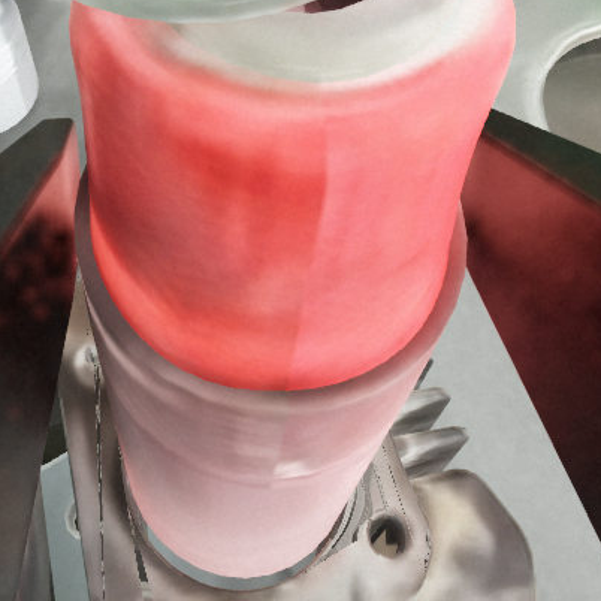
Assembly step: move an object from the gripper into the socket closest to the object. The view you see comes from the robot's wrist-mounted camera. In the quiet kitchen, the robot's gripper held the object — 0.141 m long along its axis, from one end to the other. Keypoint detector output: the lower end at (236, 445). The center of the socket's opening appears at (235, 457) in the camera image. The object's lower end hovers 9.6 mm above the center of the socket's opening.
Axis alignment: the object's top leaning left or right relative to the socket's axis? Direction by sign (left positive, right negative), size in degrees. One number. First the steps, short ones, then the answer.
Lower end at (236, 445)
50 mm back along its center line: (248, 352)
If it were straight, that would be at (240, 363)
The difference has a component of 8.6 px right
At about 6.22 px/mm, that's 8.6 / 6.22 = 1.4 mm
Its top leans asin(1.4 / 50) = 2° that way, so its lower end points left
So: -2

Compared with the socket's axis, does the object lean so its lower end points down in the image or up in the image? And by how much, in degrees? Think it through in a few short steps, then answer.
Lower end at (236, 445)
50 mm back along its center line: (248, 352)
If it were straight, that would be at (240, 363)
The difference has a component of 10.4 px up in the image
At about 6.34 px/mm, that's 10.4 / 6.34 = 1.6 mm
Its top leans asin(1.6 / 50) = 2° that way, so its lower end points down in the image
So: Down, 2 degrees

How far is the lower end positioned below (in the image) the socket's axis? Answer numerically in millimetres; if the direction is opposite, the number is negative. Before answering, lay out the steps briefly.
Lower end at (236, 445), socket at (235, 457)
Gap along the axis ≈ 9.6 mm
Pushed straight in, it lands at (236, 457)
Its miss has a component of 0.1 px down in the image
Scale that way ≈ 5.1 px/mm
Offset = 0.1 / 5.1 = 0.0 mm
So: 0.0

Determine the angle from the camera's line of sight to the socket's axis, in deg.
13 degrees
